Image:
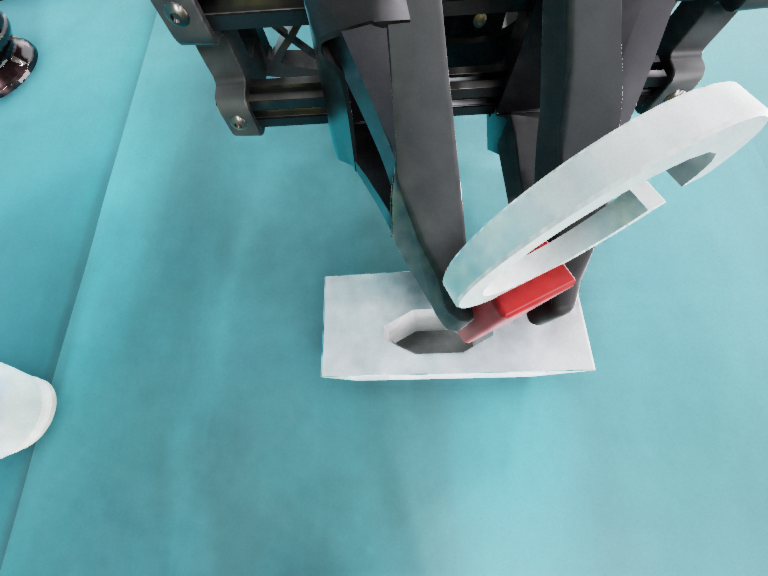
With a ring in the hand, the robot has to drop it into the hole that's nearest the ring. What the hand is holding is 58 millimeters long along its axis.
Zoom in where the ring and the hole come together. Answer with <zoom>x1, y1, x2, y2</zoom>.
<zoom>220, 30, 690, 500</zoom>
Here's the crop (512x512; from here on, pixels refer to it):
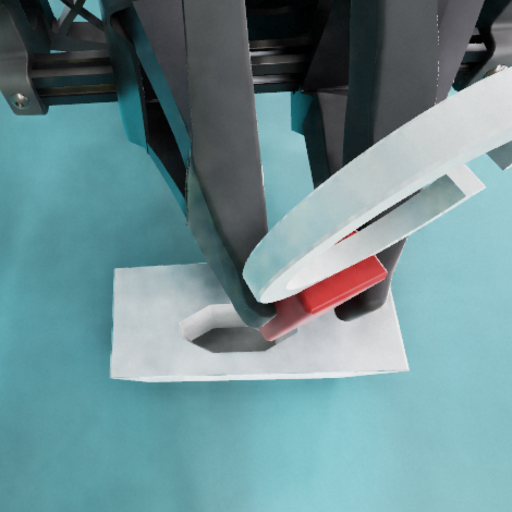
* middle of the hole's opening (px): (236, 327)
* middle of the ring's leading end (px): (280, 308)
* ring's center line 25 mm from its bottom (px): (321, 270)
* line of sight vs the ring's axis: 20 degrees
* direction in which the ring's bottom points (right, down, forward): [0.03, 0.31, 0.95]
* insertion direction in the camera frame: [0.12, 0.31, 0.94]

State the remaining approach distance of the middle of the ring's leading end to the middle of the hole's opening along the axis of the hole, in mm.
Can't tell exactly when looking along the axis: about 1 to 12 mm. A side view would help.
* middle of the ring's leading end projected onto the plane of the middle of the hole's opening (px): (275, 315)
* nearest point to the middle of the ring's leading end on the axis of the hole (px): (238, 321)

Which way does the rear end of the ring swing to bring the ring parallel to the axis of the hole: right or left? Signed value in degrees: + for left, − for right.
5

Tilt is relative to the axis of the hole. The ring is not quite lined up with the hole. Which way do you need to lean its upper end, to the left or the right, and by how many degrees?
To the left, 5°

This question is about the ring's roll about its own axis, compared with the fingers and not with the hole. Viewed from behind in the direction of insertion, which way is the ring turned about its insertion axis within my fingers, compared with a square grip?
Anticlockwise

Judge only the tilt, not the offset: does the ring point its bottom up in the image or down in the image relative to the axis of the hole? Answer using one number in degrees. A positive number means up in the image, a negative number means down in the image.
0

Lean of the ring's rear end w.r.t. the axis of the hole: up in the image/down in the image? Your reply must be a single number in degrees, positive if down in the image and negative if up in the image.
0

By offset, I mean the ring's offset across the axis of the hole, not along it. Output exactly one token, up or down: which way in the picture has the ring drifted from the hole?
up

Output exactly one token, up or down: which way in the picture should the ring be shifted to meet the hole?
down
